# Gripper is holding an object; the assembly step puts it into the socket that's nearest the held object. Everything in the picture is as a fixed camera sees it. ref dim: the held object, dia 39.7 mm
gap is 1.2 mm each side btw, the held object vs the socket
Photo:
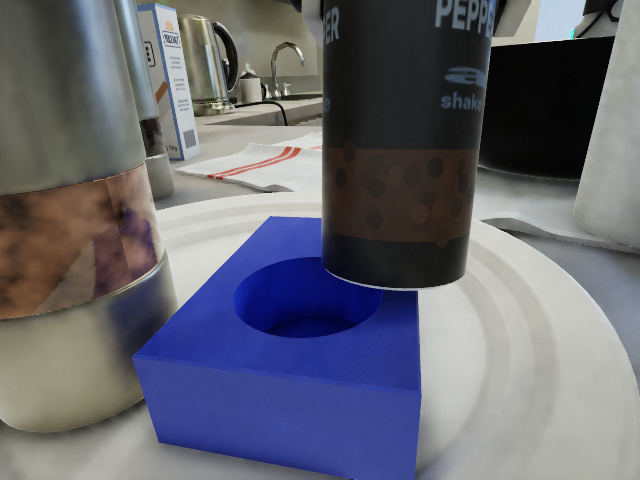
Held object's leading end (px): [390, 265]
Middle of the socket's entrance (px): [308, 290]
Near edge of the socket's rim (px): [299, 338]
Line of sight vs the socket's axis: 58.6°
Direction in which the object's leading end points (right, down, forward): [-0.01, 0.97, 0.26]
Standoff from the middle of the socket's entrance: 5.4 mm
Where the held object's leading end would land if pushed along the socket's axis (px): [390, 281]
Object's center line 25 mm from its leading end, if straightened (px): [393, 179]
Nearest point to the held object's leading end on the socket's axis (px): [307, 273]

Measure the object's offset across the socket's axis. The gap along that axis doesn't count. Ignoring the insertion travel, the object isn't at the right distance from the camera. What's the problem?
It's too far from the camera.

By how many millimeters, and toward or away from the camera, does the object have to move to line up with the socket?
4.5 mm toward the camera.

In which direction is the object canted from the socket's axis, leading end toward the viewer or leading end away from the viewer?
Toward

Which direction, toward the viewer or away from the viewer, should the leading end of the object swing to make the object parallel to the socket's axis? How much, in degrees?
9.2° away

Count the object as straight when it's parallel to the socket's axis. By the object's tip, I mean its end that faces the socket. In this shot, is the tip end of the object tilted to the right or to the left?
It's tilted to the left.

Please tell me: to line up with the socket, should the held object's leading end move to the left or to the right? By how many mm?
23.6 mm left
